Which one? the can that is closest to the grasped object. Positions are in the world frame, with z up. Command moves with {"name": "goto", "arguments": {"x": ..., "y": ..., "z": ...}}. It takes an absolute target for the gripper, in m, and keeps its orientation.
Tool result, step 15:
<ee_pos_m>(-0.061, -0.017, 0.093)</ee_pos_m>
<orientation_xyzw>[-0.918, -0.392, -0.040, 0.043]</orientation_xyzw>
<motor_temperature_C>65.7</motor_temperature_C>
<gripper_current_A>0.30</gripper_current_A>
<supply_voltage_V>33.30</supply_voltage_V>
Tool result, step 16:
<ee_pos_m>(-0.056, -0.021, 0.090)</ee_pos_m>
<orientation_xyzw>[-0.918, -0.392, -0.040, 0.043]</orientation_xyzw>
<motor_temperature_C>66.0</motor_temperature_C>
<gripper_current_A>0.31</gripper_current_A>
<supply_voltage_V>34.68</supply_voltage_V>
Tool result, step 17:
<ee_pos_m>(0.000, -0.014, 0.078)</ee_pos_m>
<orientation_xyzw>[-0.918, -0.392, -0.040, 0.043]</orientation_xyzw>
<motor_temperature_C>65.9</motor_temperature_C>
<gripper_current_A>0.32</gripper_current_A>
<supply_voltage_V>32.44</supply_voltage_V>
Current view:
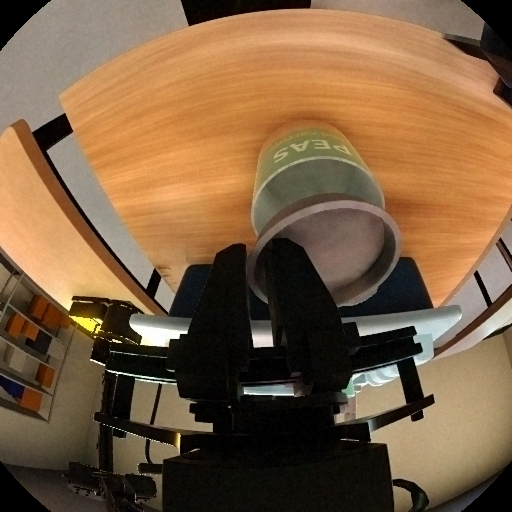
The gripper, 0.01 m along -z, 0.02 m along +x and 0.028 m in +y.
{"name": "goto", "arguments": {"x": 0.020, "y": 0.014, "z": 0.068}}
